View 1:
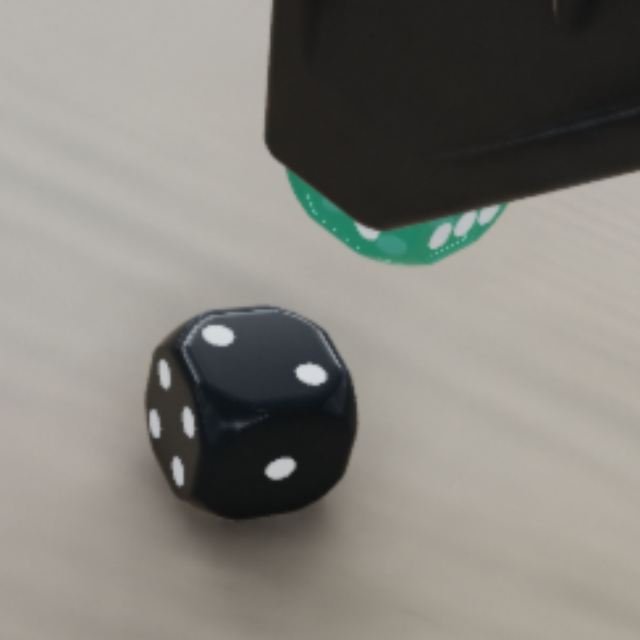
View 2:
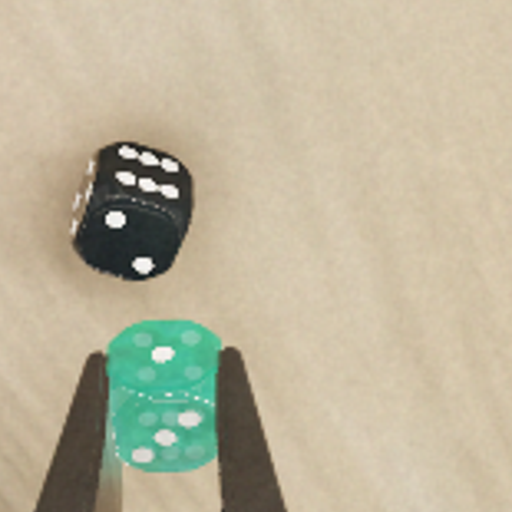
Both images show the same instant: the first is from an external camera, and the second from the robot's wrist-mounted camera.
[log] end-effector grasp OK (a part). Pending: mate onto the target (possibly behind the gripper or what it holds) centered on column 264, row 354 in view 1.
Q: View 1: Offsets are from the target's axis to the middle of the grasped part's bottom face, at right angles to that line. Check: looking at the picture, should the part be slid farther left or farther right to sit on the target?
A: Farther left
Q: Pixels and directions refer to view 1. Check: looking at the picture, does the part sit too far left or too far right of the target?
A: Too far right
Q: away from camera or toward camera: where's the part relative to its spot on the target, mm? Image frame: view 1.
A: away from camera, 1.2 mm
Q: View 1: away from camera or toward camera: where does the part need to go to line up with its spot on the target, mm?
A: toward camera, 1.2 mm
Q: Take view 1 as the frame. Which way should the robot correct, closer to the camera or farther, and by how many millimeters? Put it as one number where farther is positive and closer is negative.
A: -1.2 mm
